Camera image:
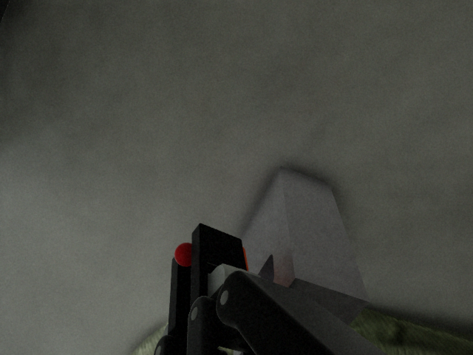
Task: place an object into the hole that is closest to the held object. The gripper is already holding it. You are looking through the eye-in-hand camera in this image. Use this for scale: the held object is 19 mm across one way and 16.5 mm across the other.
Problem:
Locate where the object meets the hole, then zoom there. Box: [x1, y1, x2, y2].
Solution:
[140, 185, 310, 355]
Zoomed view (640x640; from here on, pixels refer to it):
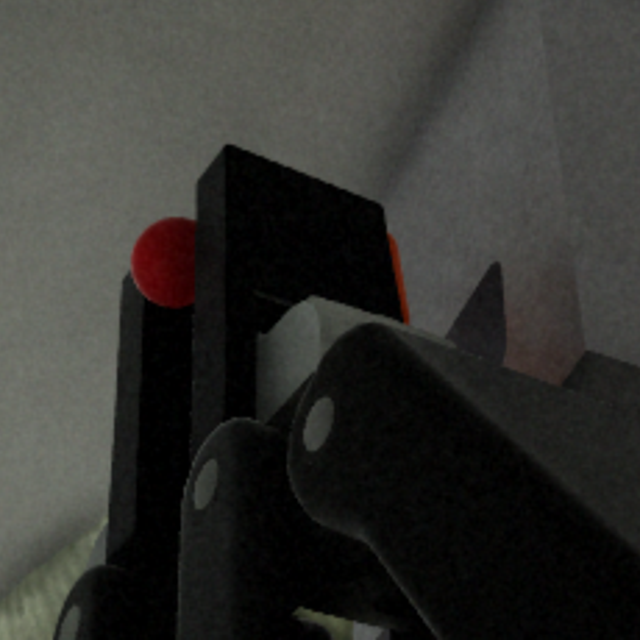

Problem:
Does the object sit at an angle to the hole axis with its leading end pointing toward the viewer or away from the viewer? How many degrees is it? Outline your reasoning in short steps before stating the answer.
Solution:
If it were straight, the object would be seen about 75° from end-on
It's seen about 61° from end-on
Its rear end leans 75 - 61 = 14° toward the viewer, so its leading end points away from the viewer
Answer: Away, 14°

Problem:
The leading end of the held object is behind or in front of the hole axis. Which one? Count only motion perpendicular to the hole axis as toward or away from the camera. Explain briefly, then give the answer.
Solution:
Leading end at (369, 326), hole at (467, 357)
Gap along the axis ≈ 11.7 mm
Pushed straight in, it lands at (459, 355)
Its miss has a component of 8.6 px away from the viewer
Scale that way ≈ 2.77 px/mm
Offset = 8.6 / 2.77 = 3.1 mm
Answer: Behind
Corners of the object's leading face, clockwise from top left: (403, 230), (421, 332), (335, 424), (324, 320)
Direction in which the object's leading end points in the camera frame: [0.84, 0.38, 0.39]
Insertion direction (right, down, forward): [0.92, 0.34, 0.18]
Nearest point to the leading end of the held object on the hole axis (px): (376, 328)
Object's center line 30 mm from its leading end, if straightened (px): (129, 249)
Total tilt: 14°
